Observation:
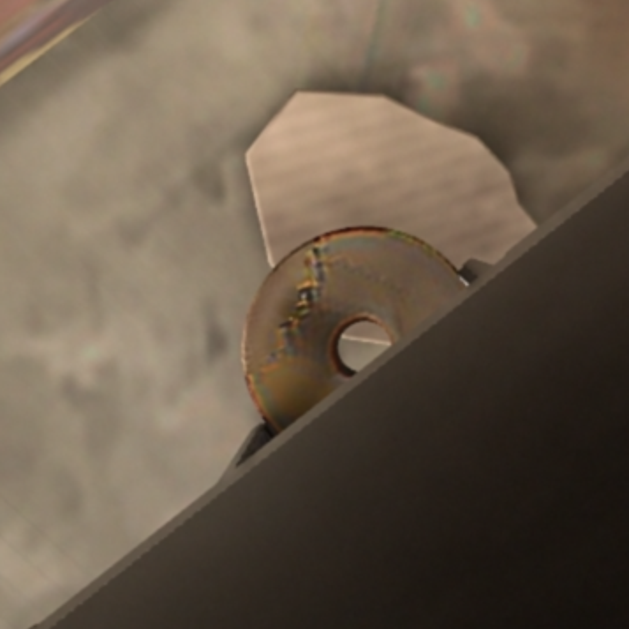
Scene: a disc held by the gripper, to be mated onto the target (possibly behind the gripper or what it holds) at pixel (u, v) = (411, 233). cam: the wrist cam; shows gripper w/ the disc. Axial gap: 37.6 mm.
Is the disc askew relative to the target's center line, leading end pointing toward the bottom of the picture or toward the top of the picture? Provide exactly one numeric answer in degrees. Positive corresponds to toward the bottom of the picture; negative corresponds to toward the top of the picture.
+1.3
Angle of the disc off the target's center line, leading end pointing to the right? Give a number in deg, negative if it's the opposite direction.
+7.3
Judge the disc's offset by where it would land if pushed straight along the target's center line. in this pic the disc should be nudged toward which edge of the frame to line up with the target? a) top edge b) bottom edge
a
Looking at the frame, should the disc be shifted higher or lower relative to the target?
Higher
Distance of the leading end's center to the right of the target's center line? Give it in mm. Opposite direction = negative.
-24
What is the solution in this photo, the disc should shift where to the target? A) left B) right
B
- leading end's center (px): (364, 345)
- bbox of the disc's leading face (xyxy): [244, 227, 480, 464]
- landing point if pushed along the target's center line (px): (347, 308)
